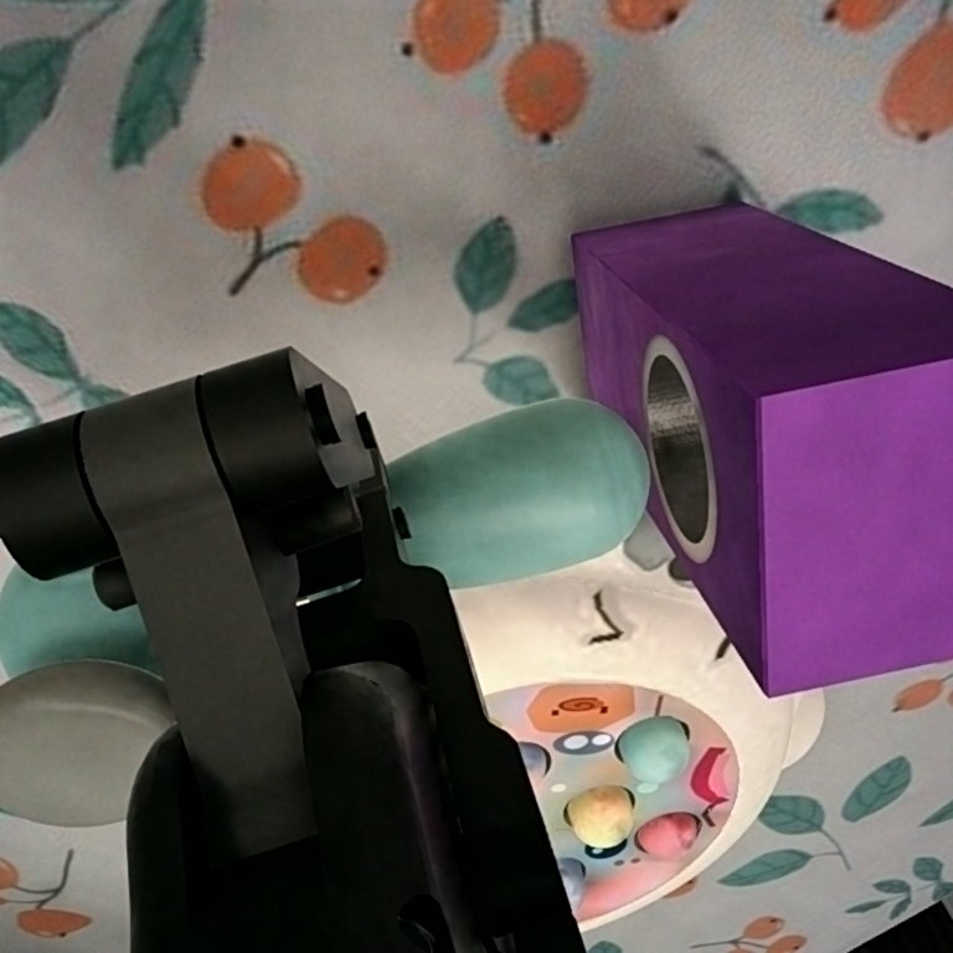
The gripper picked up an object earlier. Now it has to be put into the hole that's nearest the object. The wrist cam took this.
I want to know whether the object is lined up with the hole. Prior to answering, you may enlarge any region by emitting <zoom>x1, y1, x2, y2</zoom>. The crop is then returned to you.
<zoom>310, 220, 850, 760</zoom>
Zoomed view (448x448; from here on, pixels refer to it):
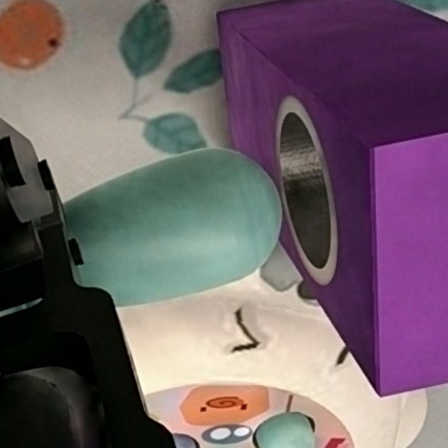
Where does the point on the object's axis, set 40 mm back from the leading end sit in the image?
(117, 245)
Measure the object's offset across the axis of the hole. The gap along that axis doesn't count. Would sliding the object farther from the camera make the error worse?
No
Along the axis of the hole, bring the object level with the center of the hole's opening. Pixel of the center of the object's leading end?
(305, 191)
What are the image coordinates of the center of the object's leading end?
(278, 196)
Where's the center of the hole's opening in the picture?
(303, 191)
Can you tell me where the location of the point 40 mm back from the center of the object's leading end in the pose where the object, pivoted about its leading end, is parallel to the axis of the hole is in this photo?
(114, 230)
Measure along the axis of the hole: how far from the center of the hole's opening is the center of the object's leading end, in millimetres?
6.9 mm
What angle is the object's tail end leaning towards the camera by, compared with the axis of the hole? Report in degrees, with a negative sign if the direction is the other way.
0
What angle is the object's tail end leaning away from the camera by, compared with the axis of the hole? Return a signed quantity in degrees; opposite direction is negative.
0
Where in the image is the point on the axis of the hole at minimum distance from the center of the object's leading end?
(276, 196)
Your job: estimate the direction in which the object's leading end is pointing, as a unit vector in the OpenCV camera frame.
[0.96, -0.29, 0.04]
